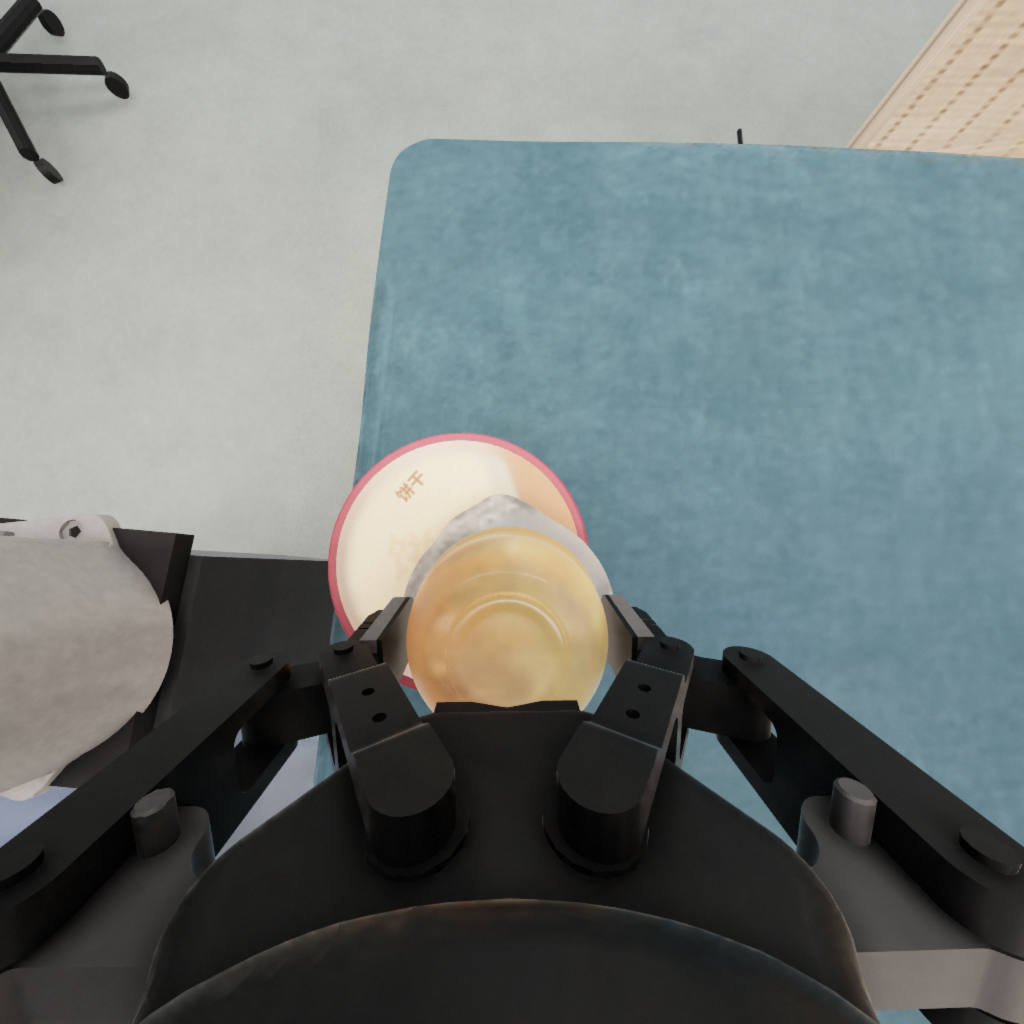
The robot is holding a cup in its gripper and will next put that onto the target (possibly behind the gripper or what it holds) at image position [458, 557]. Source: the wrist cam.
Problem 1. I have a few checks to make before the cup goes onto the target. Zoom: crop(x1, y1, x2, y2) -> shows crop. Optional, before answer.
crop(190, 290, 760, 860)
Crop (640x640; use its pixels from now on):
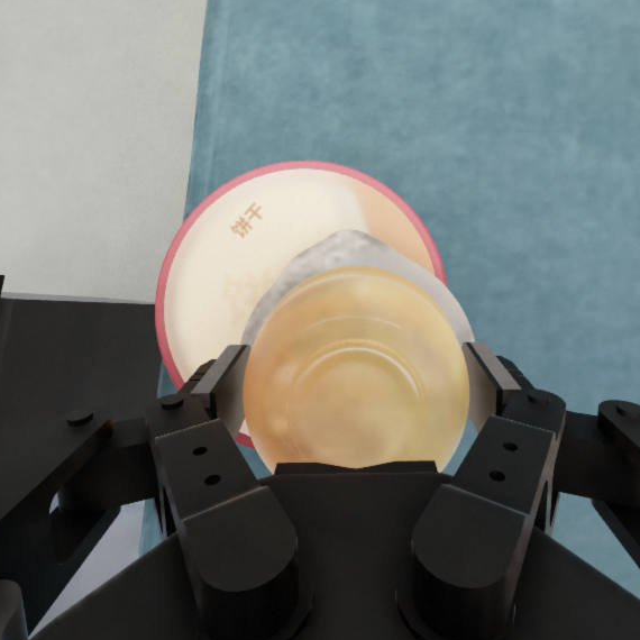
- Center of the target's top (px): (301, 300)
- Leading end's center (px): (356, 355)
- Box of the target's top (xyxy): [155, 160, 449, 457]
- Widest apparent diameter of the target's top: 299 px
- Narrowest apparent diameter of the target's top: 290 px
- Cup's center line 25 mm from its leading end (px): (355, 368)
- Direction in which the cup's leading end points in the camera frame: [0.00, 0.08, 1.00]
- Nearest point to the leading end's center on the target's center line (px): (299, 299)
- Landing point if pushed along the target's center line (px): (356, 353)

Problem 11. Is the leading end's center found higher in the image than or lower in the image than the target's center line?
Lower

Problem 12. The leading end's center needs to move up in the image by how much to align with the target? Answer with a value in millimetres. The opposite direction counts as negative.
+21.1

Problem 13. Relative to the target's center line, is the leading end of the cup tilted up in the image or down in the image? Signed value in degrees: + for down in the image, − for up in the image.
-3.8

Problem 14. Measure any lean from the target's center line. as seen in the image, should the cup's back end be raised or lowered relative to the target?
it should be raised.

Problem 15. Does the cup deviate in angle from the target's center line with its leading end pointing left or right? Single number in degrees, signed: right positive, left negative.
-0.2
